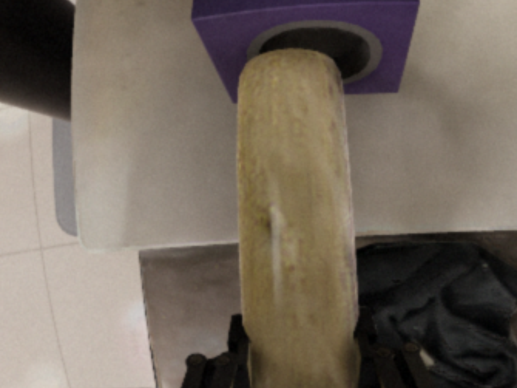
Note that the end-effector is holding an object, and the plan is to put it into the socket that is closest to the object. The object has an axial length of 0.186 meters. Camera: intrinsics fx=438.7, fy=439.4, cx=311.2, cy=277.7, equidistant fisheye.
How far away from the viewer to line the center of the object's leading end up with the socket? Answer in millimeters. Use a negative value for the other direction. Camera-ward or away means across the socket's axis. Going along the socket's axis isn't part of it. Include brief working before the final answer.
Leading end at [289, 66], socket at [314, 57]
Gap along the axis ≈ 1.4 mm
Pushed straight in, it lands at [289, 63]
Its miss has a component of 4.8 px away from the viewer
Scale that way ≈ 1.2 px/mm
Offset = 4.8 / 1.2 = 4.0 mm
Answer: -4.0
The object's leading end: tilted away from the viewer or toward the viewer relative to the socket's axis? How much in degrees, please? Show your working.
If it were straight, the object would be seen about 57° from end-on
It's seen about 57° from end-on
Its tail end leans 57 - 57 = 0°
Answer: 0°
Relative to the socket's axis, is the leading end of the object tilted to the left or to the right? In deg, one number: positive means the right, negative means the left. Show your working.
Leading end at [289, 66]
50 mm back along its center line: [294, 167]
If it were straight, that would be at [293, 167]
The difference has a component of 0.7 px to the right
At about 2.42 px/mm, that's 0.7 / 2.42 = 0.3 mm
Its tail end leans asin(0.3 / 50) = 0° that way
Answer: 0
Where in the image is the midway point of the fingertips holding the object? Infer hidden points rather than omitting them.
[300, 323]
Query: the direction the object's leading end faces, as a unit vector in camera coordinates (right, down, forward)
[-0.05, -0.99, 0.09]
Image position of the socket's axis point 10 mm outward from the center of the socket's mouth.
[315, 76]
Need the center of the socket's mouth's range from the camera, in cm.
20.3 cm
